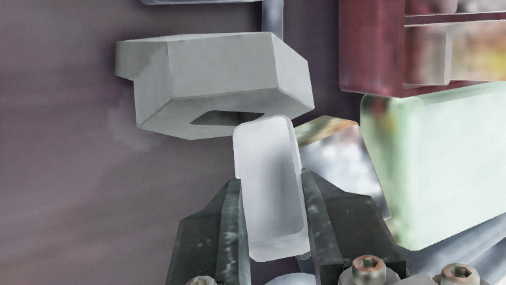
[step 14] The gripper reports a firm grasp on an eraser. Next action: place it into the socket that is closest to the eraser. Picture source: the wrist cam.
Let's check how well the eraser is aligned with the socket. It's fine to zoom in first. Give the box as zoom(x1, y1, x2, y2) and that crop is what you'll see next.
zoom(160, 25, 420, 285)
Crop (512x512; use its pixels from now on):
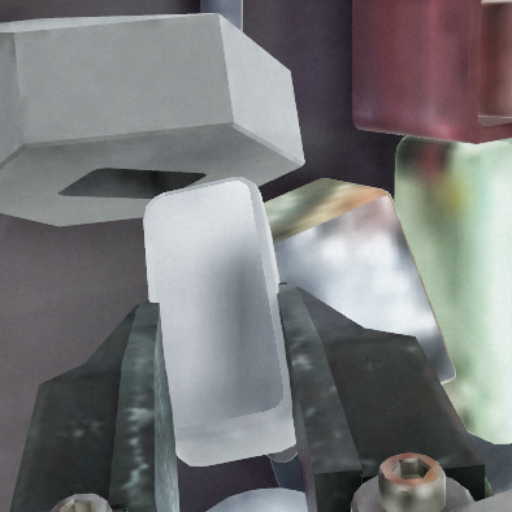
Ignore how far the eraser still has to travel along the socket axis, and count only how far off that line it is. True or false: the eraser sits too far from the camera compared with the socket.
False
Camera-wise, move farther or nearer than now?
Farther
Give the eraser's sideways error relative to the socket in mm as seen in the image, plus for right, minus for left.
+12.3 mm
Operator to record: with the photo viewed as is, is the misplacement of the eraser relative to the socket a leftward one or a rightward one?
Rightward
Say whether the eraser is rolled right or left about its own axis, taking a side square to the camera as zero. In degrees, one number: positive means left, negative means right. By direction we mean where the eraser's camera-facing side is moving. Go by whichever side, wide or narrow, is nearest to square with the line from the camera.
7
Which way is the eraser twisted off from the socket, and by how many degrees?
Counterclockwise, 43°
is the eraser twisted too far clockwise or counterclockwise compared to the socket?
counterclockwise
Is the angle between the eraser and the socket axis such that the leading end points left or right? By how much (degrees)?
1° right
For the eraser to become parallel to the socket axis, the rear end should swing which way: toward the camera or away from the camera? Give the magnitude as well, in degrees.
23° away
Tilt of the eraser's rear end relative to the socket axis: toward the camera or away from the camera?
Toward
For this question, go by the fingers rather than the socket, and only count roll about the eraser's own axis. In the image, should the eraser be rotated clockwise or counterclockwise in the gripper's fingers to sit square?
clockwise
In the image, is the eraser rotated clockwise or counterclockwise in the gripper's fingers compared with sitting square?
counterclockwise
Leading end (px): (206, 204)
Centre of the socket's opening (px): (132, 184)
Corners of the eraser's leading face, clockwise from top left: (146, 191), (249, 169), (262, 216), (166, 236)
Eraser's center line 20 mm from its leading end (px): (219, 309)
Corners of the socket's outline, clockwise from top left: (53, 195), (97, 167), (211, 173), (161, 199)
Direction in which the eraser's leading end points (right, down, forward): [-0.09, -0.82, 0.57]
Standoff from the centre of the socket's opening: 9.1 mm
